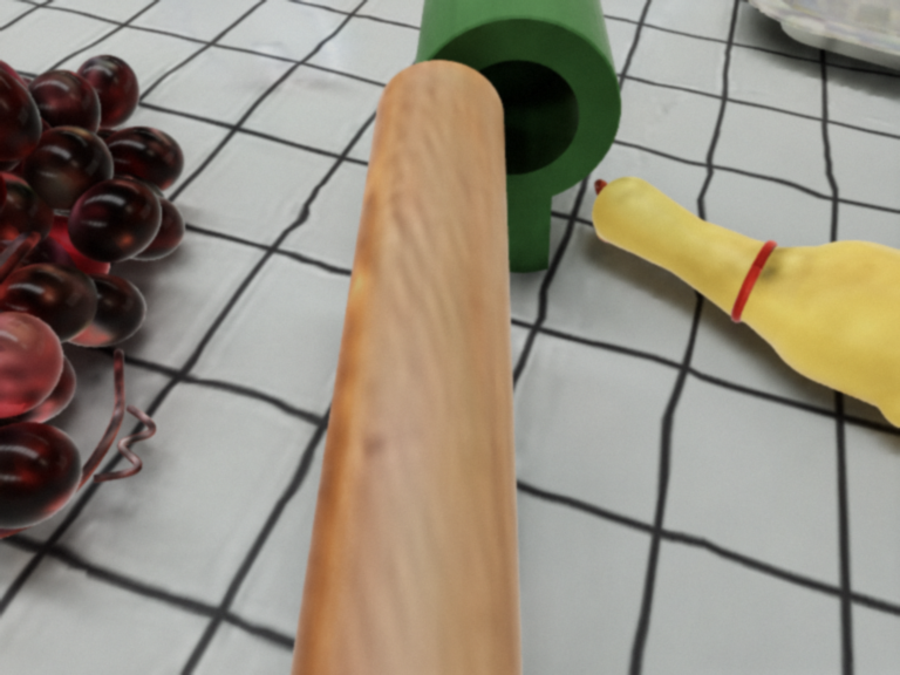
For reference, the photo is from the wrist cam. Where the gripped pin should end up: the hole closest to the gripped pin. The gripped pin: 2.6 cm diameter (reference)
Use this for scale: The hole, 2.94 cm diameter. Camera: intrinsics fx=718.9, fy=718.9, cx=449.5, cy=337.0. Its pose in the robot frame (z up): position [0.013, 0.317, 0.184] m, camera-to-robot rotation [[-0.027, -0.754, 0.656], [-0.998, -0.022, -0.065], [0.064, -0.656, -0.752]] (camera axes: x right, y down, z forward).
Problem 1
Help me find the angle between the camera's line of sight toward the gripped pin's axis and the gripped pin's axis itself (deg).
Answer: 33°

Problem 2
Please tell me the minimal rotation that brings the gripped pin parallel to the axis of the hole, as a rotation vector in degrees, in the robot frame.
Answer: [0, 2, -1]

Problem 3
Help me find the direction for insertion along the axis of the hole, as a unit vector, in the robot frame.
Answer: [1.00, -0.07, 0.00]

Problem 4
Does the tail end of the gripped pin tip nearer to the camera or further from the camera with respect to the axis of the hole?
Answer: Further

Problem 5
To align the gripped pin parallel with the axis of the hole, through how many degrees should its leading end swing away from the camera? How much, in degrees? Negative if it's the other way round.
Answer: 2

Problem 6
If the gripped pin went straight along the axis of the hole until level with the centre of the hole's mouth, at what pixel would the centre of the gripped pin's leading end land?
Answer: (443, 81)

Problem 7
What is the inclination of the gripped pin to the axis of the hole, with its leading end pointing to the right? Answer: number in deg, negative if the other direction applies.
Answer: -1

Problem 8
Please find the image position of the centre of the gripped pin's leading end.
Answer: (440, 116)

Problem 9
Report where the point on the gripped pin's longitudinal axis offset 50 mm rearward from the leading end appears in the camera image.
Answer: (429, 293)

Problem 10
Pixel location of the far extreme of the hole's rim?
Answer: (510, 174)

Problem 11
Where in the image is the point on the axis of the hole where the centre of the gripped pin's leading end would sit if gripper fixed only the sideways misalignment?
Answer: (515, 157)

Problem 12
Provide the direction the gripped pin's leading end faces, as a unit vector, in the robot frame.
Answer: [1.00, -0.05, 0.03]

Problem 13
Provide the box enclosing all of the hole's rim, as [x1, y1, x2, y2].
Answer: [449, 60, 579, 174]

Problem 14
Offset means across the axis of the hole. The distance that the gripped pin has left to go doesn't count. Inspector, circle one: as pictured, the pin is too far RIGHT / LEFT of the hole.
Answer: Left

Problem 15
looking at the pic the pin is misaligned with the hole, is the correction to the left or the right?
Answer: to the right

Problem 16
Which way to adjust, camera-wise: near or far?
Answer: Far.

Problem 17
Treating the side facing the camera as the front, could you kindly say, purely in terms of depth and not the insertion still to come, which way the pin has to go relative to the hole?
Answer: Toward the back

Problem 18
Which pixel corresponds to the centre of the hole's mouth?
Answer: (513, 121)
